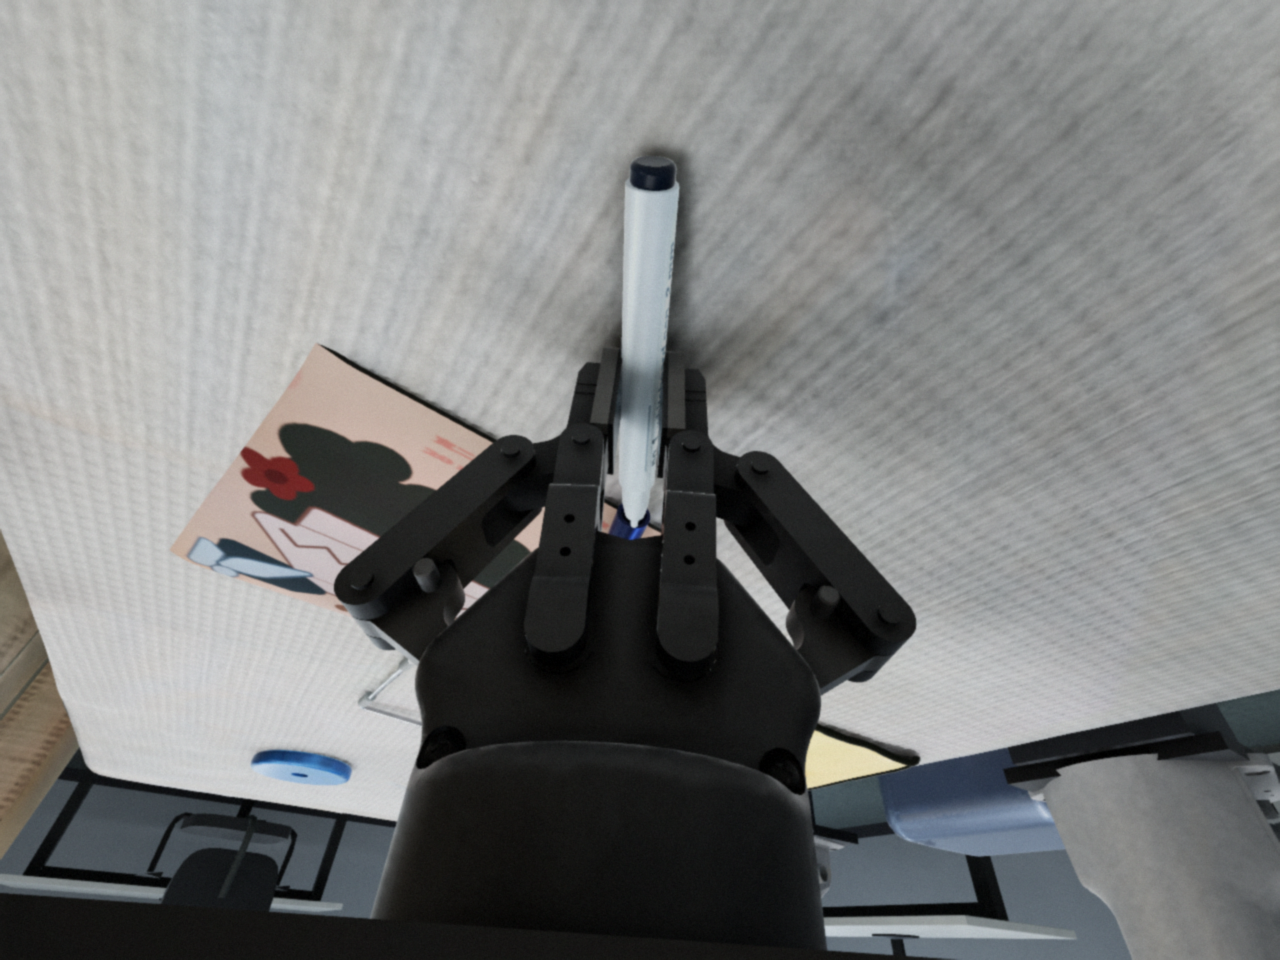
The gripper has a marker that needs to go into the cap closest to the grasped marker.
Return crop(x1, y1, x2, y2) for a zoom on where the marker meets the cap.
crop(570, 480, 700, 610)
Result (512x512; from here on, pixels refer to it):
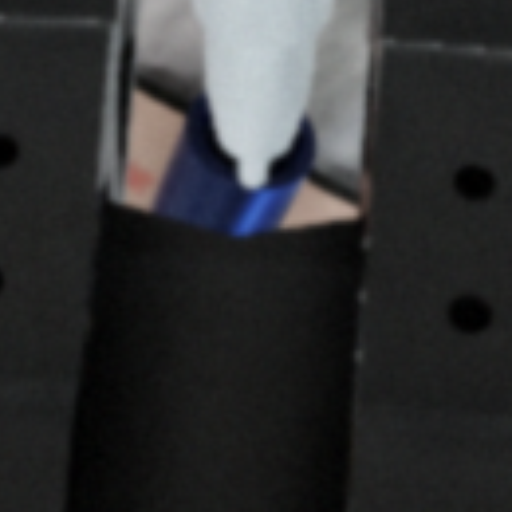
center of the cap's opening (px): (252,132)
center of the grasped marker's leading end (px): (253,177)
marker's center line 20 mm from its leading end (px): (259,46)
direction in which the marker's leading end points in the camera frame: [-0.04, 0.71, 0.71]
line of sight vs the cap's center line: 39.8°
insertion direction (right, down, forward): [-0.27, 0.63, 0.73]
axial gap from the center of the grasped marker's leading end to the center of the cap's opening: 3.1 mm
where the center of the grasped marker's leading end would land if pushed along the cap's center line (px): (245,193)
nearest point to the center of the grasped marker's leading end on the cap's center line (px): (260,116)
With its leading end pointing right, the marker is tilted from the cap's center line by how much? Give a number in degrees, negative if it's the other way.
14.1
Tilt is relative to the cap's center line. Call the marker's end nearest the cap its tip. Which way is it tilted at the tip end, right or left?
right
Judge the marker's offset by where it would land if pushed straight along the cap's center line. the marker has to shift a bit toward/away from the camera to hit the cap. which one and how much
away, 8.1 mm
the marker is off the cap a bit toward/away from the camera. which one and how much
toward, 8.1 mm
